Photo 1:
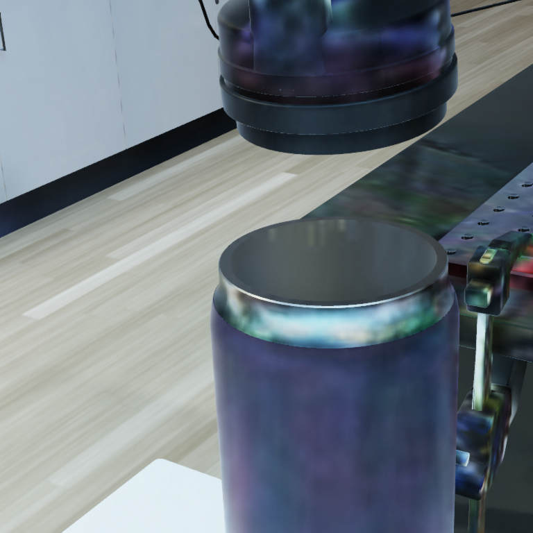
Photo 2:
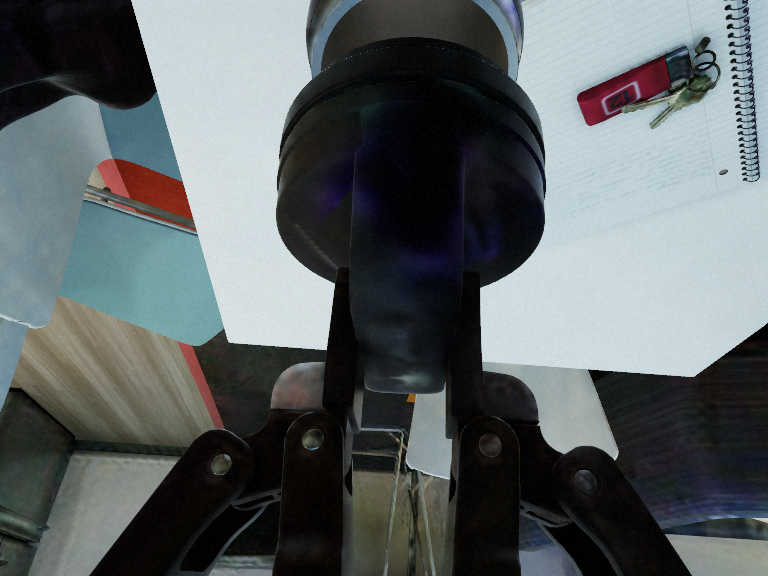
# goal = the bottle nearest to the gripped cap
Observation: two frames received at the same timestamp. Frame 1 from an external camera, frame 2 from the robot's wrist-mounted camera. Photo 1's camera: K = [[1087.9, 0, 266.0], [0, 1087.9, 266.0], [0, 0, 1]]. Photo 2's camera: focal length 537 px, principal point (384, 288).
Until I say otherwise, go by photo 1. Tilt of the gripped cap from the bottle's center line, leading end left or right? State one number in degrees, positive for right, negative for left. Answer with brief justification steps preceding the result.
Leading end at (340, 113)
30 mm back along its center line: (333, 25)
If it were straight, that would be at (339, 22)
The difference has a component of 5.4 px left
At about 3.14 px/mm, that's 5.4 / 3.14 = 1.7 mm
Its tail end leans asin(1.7 / 30) = 3° that way, so its leading end points right
Answer: 3
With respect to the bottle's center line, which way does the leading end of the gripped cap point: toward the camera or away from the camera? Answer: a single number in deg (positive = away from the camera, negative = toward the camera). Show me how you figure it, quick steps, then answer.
If it were straight, the gripped cap would be seen about 74° from end-on
It's seen about 70° from end-on
Its tail end leans 74 - 70 = 4° toward the camera, so its leading end points away from the camera
Answer: 4
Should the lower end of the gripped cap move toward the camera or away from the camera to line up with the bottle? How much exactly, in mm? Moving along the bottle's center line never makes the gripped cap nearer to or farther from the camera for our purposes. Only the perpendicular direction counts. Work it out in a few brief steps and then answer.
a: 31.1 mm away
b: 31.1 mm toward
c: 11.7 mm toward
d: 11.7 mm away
Photo 1: leading end at (340, 113), bottle at (332, 257)
Photo 2: leading end at (411, 136), bottle at (413, 79)
Let g be the gap along the axis, d the offset away from photo 1's camera, and s the offset to the right in photo 1
s ≈ 3.8 mm
In photo 1 it looks 47.3 mm out along the axis: 0.92 g + 0.39 d = 47.3
In photo 2 it looks 16.4 mm out along the axis: 0.57 g - 0.76 d - 0.31 s = 16.4
Solving: g = 46.4 mm, d = 11.7 mm
Answer: c
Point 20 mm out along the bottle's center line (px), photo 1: (331, 201)
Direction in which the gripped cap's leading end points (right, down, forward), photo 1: [0.11, 0.88, 0.47]
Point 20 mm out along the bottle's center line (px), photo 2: (414, 113)
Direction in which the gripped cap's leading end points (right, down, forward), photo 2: [0.05, -0.88, 0.48]
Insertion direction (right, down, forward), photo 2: [0.03, -0.83, 0.56]
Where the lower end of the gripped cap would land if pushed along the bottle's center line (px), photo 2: (411, 49)
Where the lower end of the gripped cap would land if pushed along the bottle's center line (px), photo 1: (343, 243)
